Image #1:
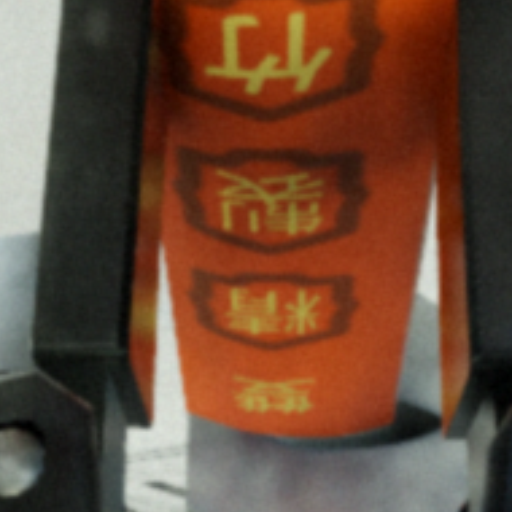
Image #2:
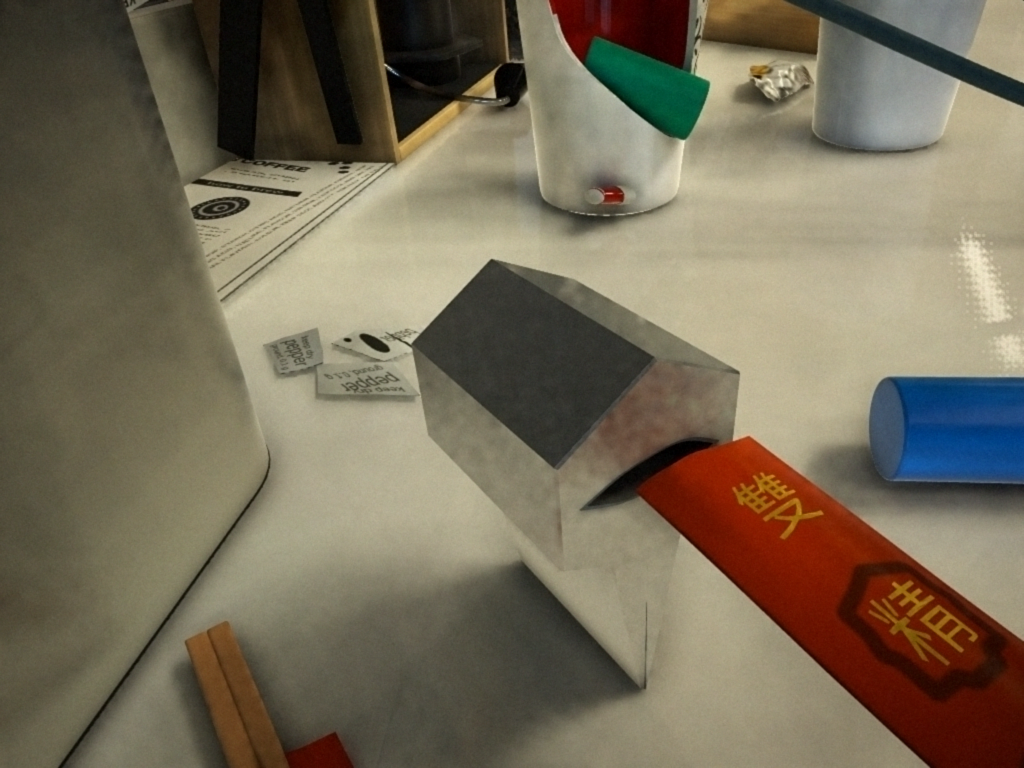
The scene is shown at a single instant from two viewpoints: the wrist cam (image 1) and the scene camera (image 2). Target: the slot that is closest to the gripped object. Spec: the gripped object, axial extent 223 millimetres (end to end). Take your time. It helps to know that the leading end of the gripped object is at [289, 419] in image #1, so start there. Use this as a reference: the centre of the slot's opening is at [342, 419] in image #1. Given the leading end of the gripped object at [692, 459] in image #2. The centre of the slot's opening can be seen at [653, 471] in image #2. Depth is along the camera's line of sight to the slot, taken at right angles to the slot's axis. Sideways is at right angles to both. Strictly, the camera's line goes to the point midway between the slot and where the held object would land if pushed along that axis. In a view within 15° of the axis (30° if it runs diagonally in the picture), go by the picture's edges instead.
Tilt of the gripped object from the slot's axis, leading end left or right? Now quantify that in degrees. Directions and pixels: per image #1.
Left, 1 degree
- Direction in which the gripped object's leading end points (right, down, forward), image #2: [-0.55, -0.53, 0.65]
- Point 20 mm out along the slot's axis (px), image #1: [347, 381]
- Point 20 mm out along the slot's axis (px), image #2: [741, 538]
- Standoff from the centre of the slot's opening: 2.3 mm
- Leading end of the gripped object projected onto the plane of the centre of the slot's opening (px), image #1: [289, 423]
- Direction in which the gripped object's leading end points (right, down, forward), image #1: [0.03, 0.45, 0.89]
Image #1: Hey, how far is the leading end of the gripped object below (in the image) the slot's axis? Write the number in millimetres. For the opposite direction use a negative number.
+0.4
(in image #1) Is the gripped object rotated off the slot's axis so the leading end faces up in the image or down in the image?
Down
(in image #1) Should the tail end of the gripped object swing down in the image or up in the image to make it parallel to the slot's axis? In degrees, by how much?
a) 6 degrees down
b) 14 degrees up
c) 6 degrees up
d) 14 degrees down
a
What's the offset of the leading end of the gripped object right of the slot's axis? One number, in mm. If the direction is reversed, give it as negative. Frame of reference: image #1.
-7.0
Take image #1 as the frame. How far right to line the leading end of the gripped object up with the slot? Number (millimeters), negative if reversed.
+7.0
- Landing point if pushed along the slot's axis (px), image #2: [682, 453]
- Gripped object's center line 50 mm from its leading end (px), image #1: [293, 259]
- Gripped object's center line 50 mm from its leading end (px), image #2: [957, 681]
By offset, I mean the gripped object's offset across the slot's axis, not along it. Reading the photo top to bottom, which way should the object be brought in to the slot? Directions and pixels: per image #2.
Toward the bottom
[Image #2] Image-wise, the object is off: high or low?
High
